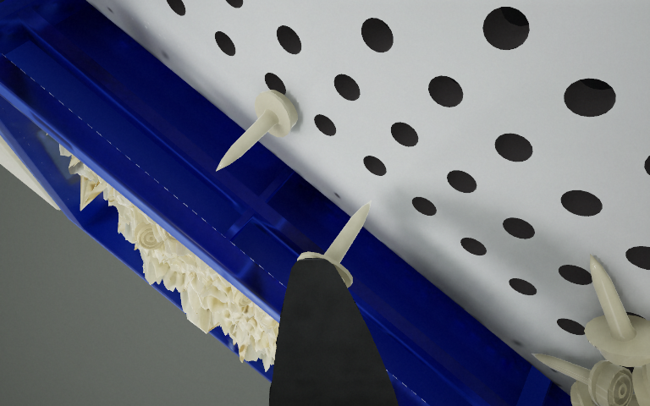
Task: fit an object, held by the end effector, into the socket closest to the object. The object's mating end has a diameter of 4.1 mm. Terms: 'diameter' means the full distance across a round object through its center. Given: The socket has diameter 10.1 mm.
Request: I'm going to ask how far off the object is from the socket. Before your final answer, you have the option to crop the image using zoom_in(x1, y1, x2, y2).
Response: zoom_in(300, 140, 450, 290)
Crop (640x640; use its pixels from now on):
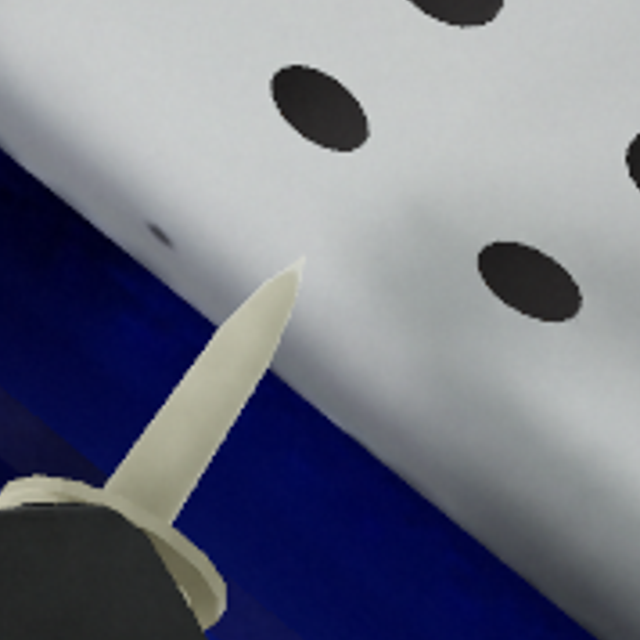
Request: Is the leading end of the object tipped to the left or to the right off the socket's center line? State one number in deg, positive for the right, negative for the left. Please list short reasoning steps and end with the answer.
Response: Leading end at (306, 253)
20 mm back along its center line: (189, 429)
If it were straight, that would be at (179, 426)
The difference has a component of 9.0 px to the right
At about 12.46 px/mm, that's 9.0 / 12.46 = 0.7 mm
Its back end leans asin(0.7 / 20) = 2° that way, so its leading end points to the left
Final answer: -2
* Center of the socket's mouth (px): (319, 108)
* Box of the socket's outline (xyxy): [270, 64, 369, 151]
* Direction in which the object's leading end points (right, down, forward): [0.52, -0.71, 0.48]
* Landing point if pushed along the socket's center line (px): (381, 150)
